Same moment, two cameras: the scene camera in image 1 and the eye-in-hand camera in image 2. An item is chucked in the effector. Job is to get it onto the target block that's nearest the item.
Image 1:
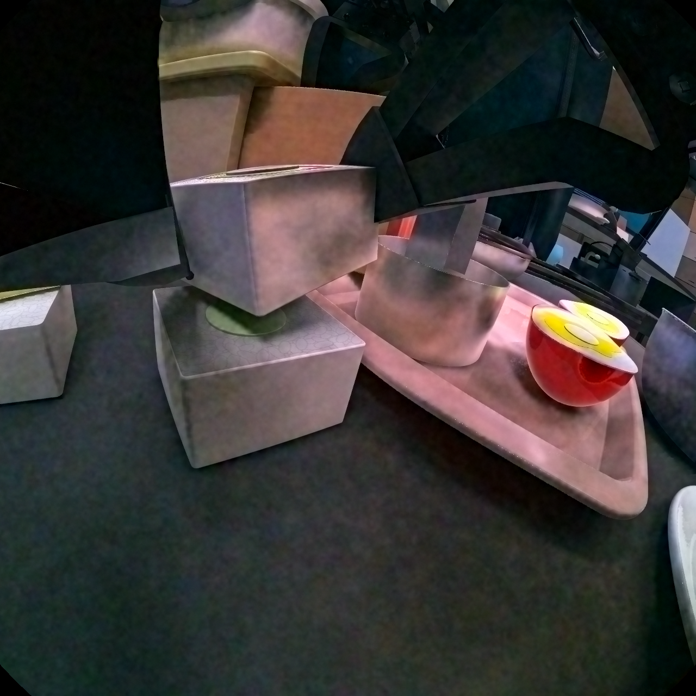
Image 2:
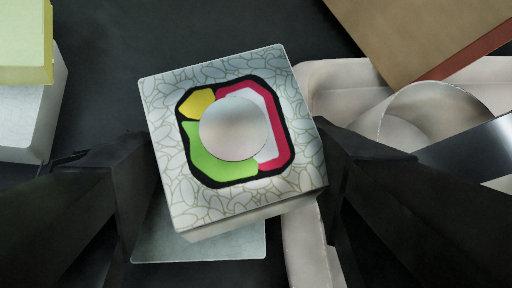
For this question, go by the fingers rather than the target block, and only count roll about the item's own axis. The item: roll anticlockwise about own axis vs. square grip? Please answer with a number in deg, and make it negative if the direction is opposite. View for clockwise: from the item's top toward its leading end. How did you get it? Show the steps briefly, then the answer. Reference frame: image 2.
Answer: Across its leading end, its midline runs from (172, 177) to (294, 141)
Square in the fingers, that would run from (170, 160) to (298, 157)
So it's rolled about 16° anticlockwise
So: 16
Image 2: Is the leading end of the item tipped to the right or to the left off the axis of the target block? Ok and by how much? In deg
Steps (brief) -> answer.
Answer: Leading end at (234, 159)
20 mm back along its center line: (234, 133)
If it were straight, that would be at (253, 138)
The difference has a component of 19.1 px to the left
At about 4.11 px/mm, that's 19.1 / 4.11 = 4.6 mm
Its top leans asin(4.6 / 20) = 13° that way, so its leading end points to the right
So: Right, 13°
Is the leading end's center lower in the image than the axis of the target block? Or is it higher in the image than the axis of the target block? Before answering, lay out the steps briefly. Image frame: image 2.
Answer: Leading end at (234, 159), target block at (202, 194)
Gap along the axis ≈ 6.5 mm
Pushed straight on, it lands at (230, 164)
Its miss has a component of 31.5 px toward the top of the picture
Scale that way ≈ 3.32 px/mm
Offset = 31.5 / 3.32 = 9.5 mm
So: Higher
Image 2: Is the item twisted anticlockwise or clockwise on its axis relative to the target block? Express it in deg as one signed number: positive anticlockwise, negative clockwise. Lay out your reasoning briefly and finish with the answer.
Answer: Across its leading end, its midline runs from (172, 177) to (294, 141)
Matched to the target block, that would run from (170, 161) to (298, 157)
So it's rolled about 15° anticlockwise
So: 15
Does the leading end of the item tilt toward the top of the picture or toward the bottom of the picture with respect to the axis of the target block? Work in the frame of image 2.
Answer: Down
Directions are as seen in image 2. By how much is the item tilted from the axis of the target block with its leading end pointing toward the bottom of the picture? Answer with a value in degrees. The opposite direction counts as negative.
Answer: 3
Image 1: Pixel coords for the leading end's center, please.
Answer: (270, 267)
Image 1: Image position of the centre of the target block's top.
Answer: (249, 310)
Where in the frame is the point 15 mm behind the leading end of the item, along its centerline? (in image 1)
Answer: (264, 206)
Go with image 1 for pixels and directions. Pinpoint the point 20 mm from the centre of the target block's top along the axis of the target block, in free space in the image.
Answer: (261, 217)
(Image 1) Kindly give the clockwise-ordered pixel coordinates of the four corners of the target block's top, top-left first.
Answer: (151, 286), (287, 277), (370, 341), (180, 376)
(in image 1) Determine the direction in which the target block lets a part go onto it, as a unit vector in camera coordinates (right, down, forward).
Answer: [-0.23, 0.85, 0.48]
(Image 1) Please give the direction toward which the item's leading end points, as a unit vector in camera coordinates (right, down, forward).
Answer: [-0.01, 0.82, 0.58]
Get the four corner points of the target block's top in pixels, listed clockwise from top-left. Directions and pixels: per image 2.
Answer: (136, 130), (262, 137), (267, 258), (128, 264)
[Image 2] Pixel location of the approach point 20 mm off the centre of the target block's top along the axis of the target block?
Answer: (213, 181)
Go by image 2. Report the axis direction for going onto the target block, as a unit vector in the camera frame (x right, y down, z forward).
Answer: [-0.27, 0.28, 0.92]
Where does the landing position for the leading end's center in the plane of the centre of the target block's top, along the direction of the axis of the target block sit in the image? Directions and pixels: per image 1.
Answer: (266, 291)
